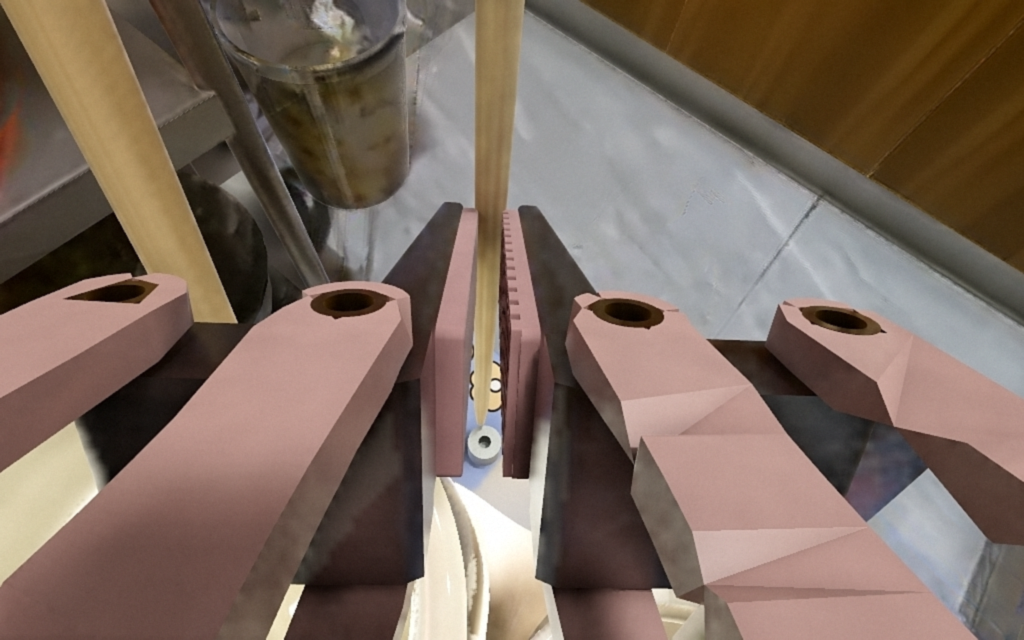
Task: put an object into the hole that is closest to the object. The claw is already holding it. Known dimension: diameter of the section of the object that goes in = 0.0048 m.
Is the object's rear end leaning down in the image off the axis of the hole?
no
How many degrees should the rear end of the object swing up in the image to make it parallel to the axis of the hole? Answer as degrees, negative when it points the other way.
-2
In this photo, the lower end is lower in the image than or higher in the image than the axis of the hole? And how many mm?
7.1 mm higher
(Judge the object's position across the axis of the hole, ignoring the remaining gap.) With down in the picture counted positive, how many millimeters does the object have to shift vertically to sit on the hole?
7.1 mm
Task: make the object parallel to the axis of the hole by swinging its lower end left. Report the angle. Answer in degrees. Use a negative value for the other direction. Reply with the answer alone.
0
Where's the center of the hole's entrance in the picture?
x=484, y=441
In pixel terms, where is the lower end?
x=480, y=422
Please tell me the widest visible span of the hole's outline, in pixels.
13
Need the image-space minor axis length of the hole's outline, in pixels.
12
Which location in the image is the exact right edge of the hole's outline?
x=491, y=442
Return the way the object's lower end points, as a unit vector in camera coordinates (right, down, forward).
[-0.07, 0.47, 0.88]
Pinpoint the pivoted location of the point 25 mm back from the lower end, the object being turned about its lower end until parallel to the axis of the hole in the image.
x=481, y=405
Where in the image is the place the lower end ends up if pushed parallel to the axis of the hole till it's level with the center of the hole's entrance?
x=480, y=425
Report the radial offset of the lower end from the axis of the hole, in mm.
7.4
